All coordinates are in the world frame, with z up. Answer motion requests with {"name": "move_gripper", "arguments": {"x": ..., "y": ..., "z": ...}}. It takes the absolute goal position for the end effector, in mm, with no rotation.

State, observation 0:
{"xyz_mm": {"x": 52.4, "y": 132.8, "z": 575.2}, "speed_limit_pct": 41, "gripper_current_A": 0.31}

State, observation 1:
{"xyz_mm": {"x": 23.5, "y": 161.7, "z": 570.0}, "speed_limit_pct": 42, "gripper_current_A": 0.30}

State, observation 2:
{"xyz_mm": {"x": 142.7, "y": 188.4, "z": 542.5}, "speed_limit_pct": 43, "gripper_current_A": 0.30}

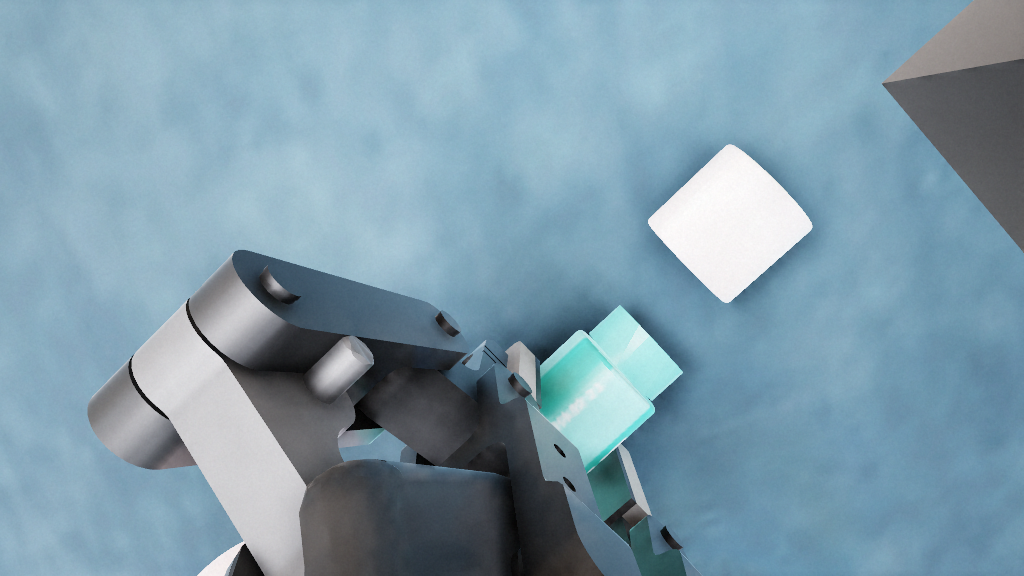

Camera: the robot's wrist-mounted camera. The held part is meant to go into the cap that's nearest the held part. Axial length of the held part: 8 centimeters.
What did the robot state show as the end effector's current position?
{"x": 142.7, "y": 188.4, "z": 542.5}
